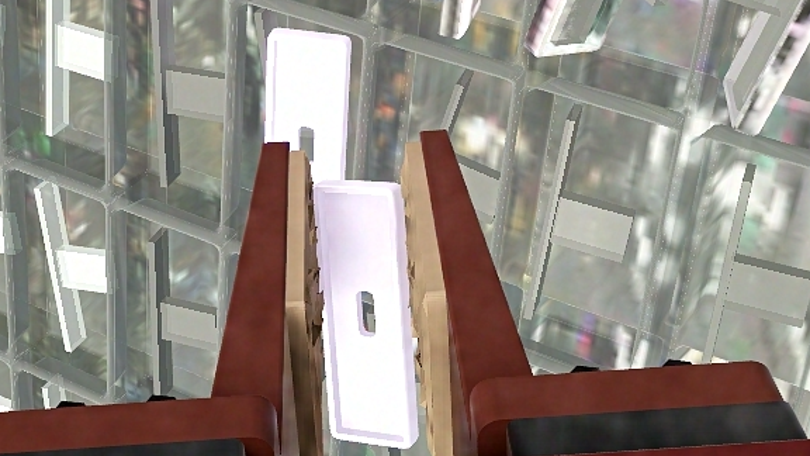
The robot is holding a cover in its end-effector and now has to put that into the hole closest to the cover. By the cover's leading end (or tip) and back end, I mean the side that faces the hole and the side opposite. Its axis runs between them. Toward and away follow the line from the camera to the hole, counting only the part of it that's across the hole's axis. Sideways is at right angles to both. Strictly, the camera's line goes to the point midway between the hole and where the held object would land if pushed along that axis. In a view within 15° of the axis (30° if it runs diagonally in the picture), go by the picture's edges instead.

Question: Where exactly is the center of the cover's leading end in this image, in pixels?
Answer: [371, 310]
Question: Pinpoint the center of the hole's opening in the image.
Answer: [427, 190]
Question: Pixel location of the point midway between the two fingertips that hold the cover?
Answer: [360, 219]
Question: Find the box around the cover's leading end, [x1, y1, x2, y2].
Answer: [320, 177, 420, 440]
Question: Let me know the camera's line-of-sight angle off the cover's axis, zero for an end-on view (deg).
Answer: 32.5°
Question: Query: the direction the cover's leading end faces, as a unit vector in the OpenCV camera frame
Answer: [0.44, -0.24, 0.86]
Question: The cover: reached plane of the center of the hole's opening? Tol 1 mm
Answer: no
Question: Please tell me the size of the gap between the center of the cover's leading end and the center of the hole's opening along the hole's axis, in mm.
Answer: 22.1 mm
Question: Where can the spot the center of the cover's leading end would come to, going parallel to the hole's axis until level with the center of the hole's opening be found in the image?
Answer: [443, 237]
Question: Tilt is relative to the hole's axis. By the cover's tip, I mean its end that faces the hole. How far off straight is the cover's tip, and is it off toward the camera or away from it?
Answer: 9.7°, away from the camera
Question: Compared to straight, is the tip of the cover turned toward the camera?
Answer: No
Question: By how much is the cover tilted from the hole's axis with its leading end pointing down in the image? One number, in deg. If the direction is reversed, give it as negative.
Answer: 3.4
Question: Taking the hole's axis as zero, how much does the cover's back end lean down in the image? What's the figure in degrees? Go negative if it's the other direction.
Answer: -3.4
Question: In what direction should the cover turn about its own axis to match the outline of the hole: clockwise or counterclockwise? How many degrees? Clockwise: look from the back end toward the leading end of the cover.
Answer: clockwise, 14.1°
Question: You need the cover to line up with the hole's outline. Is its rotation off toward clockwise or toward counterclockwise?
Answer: It's off toward counterclockwise.
